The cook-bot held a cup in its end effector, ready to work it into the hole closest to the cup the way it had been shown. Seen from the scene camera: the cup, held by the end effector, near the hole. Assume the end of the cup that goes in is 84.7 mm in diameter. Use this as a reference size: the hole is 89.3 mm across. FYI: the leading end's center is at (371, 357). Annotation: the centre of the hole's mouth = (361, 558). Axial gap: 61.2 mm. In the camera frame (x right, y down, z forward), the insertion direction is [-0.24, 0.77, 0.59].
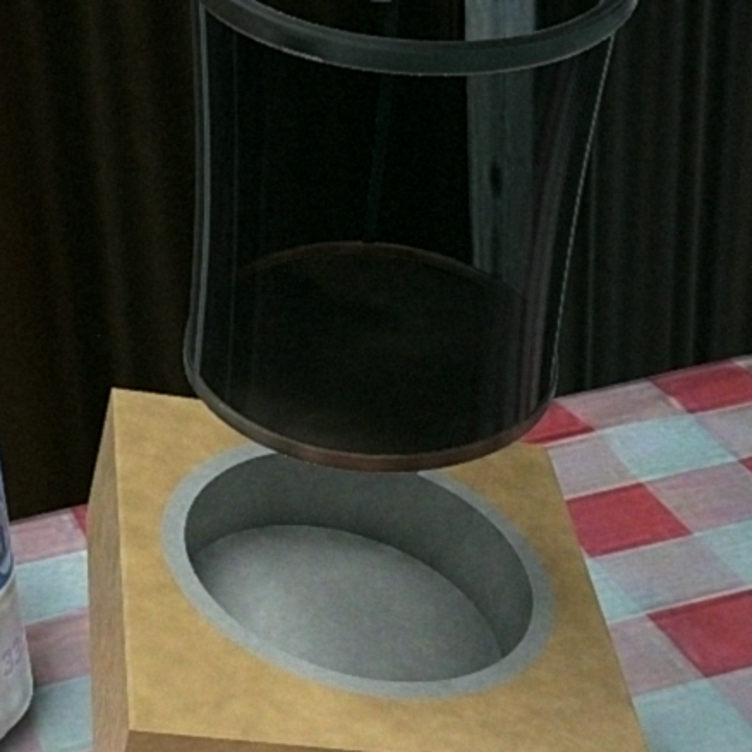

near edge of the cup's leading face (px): (337, 470)
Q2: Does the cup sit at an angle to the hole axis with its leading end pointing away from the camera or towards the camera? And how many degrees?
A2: away, 5°
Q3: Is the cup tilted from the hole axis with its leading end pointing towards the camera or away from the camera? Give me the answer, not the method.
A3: away
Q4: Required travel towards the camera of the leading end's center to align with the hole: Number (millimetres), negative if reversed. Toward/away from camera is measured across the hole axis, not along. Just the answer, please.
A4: -9.2
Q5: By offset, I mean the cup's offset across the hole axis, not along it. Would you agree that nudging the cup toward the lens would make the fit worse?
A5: Yes
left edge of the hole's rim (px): (187, 506)
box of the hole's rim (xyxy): [184, 450, 533, 681]
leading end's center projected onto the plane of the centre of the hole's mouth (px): (309, 566)
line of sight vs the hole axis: 54°
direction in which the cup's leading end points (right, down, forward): [-0.07, 0.76, 0.65]
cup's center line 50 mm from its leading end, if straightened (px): (429, 159)
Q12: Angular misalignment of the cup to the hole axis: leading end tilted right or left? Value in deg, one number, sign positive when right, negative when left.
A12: 9
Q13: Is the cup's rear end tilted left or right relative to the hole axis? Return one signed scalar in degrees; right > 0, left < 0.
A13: -9
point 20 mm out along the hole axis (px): (381, 494)
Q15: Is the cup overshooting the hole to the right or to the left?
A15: left
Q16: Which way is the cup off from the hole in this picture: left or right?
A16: left
